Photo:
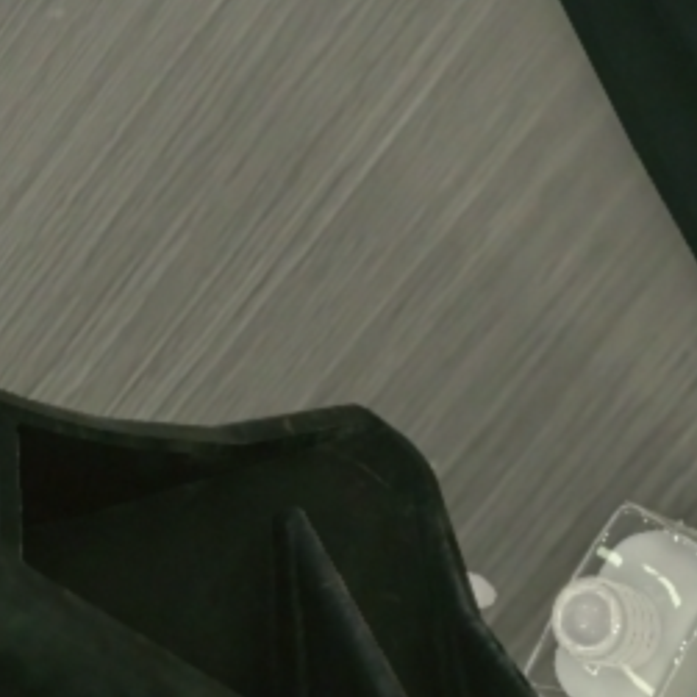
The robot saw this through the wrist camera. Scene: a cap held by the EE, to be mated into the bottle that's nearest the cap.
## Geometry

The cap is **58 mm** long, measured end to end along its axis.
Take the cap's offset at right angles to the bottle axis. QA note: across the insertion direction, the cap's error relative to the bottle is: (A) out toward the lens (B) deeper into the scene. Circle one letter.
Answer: B
